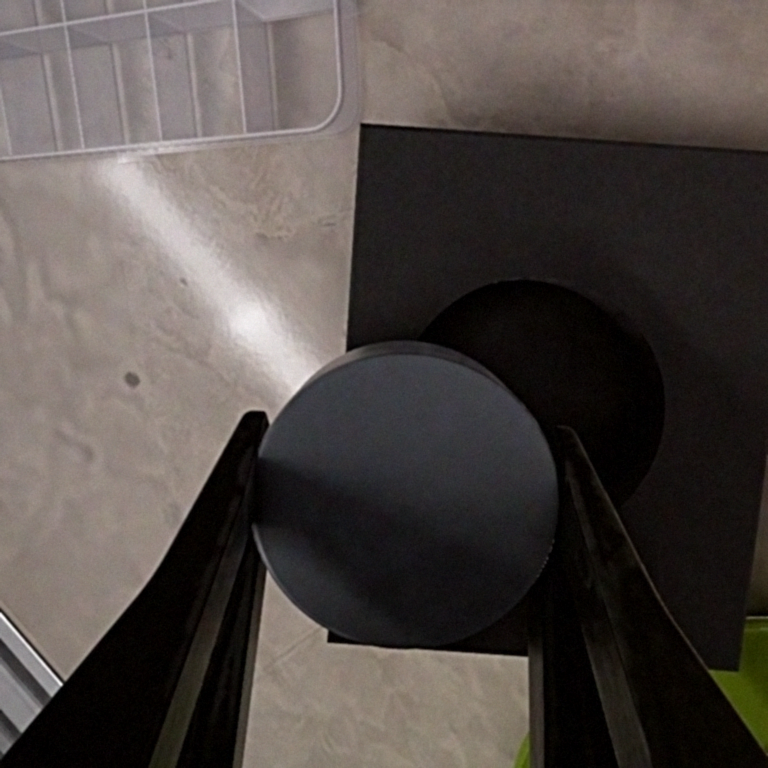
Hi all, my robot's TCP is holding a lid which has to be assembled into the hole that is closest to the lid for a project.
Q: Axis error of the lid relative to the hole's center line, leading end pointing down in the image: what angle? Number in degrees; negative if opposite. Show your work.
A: Leading end at [402, 473]
10 mm back along its center line: [403, 491]
If it were straight, that would be at [404, 488]
The difference has a component of 3.4 px down in the image
At about 5.83 px/mm, that's 3.4 / 5.83 = 0.6 mm
Its rear end leans asin(0.6 / 10) = 3° that way, so its leading end points up in the image
Final answer: -3
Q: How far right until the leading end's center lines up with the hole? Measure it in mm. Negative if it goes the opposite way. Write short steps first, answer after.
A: Leading end at [402, 473], hole at [530, 412]
Gap along the axis ≈ 14.5 mm
Pushed straight in, it lands at [401, 456]
Its miss has a component of 128.4 px left
Scale that way ≈ 4.86 px/mm
Offset = 128.4 / 4.86 = 26.4 mm
Final answer: 26.4
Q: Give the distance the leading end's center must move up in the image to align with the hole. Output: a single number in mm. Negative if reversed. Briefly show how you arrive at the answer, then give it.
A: Leading end at [402, 473], hole at [530, 412]
Gap along the axis ≈ 14.5 mm
Pushed straight in, it lands at [401, 456]
Its miss has a component of 44.9 px down in the image
Scale that way ≈ 4.8 px/mm
Offset = 44.9 / 4.8 = 9.4 mm
Final answer: 9.4
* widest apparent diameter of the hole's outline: 271 px
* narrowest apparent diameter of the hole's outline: 262 px
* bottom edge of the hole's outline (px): [527, 542]
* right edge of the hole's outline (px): [664, 412]
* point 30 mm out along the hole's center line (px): [573, 439]
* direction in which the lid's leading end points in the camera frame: [0.02, -0.16, 0.99]
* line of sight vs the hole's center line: 15°
